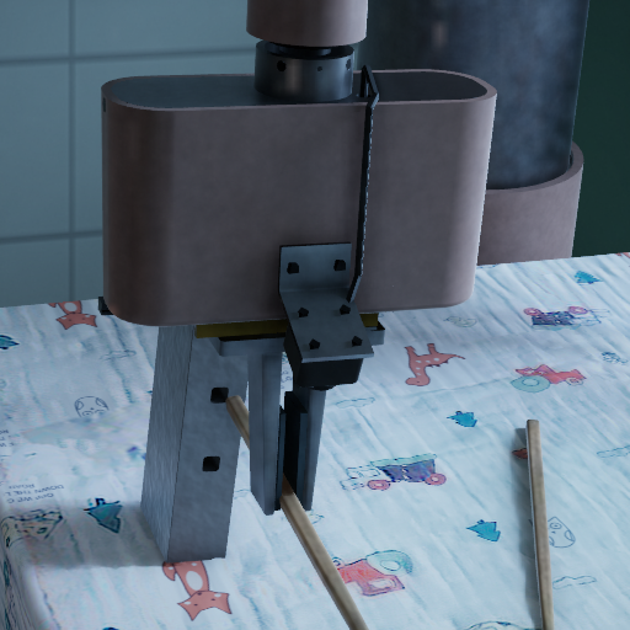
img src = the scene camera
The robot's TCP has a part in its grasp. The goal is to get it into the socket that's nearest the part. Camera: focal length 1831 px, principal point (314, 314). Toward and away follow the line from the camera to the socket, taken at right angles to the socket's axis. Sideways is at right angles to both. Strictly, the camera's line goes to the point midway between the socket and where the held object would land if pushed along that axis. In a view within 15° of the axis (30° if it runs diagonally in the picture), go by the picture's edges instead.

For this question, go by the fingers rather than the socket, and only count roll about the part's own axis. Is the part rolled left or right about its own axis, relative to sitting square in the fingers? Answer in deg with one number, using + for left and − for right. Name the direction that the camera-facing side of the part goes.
9
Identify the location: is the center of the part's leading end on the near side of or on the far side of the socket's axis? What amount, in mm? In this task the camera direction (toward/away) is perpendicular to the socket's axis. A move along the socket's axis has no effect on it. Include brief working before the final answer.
Leading end at (232, 400), socket at (219, 395)
Gap along the axis ≈ 10.4 mm
Pushed straight in, it lands at (225, 389)
Its miss has a component of 1.5 px to the near side
Scale that way ≈ 1.91 px/mm
Offset = 1.5 / 1.91 = 0.8 mm
=> 0.8 mm to the near side
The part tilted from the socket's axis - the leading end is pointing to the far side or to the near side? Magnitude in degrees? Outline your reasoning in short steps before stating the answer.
Leading end at (232, 400)
50 mm back along its center line: (264, 457)
If it were straight, that would be at (266, 457)
The difference has a component of 1.2 px to the near side
At about 1.99 px/mm, that's 1.2 / 1.99 = 0.6 mm
Its back end leans asin(0.6 / 50) = 1° that way, so its leading end points to the far side
=> 1° to the far side
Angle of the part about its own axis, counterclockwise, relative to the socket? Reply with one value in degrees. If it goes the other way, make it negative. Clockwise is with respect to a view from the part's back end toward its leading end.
12
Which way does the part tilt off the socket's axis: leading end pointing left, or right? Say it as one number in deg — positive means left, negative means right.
-1
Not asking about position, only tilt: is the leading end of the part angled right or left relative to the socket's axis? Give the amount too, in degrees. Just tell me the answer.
1° right
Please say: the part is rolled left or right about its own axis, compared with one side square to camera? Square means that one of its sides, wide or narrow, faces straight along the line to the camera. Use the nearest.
right
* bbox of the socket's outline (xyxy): [209, 386, 229, 403]
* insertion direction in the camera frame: [-0.32, -0.43, 0.84]
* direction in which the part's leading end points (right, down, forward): [-0.30, -0.43, 0.85]
